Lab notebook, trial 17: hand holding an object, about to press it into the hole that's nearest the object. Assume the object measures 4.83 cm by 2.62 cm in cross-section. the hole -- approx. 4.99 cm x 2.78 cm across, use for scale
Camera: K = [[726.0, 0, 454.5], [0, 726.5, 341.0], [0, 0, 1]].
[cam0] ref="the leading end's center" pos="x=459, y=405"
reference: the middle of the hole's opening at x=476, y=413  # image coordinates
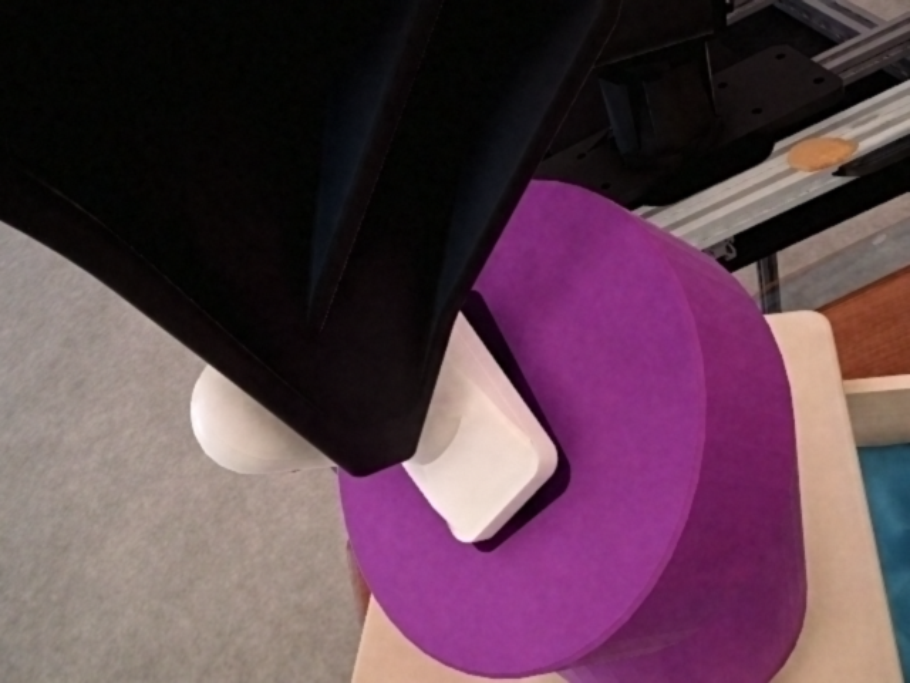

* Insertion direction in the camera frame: [0.72, 0.18, 0.67]
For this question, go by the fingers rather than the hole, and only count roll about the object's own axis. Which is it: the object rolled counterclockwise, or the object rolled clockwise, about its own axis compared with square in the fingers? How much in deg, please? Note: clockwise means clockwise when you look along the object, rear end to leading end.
Clockwise, 22 degrees
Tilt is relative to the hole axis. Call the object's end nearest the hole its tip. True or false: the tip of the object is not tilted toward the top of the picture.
False
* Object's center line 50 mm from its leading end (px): x=225, y=408
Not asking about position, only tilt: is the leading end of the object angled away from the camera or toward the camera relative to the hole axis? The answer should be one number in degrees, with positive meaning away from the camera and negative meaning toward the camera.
+3
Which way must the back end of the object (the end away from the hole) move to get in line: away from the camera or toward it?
Away from the camera
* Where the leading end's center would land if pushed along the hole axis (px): x=478, y=408
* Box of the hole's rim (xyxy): [399, 281, 578, 561]
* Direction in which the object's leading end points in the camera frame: [0.70, 0.05, 0.72]
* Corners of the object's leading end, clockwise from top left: x=437, y=274, x=568, y=460, x=484, y=548, x=375, y=362
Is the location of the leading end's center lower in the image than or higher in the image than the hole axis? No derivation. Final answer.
Higher
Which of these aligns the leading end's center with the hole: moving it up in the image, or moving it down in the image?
Down
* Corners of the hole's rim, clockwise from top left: x=474, y=281, x=578, y=480, x=479, y=561, x=399, y=363
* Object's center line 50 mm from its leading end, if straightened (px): x=223, y=363
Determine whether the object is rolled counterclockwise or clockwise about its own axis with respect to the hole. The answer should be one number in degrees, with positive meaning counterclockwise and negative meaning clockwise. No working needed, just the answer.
+4
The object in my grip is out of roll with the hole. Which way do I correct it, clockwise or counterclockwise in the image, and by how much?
Clockwise, by 4°.
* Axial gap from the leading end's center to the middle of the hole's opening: 0.005 m
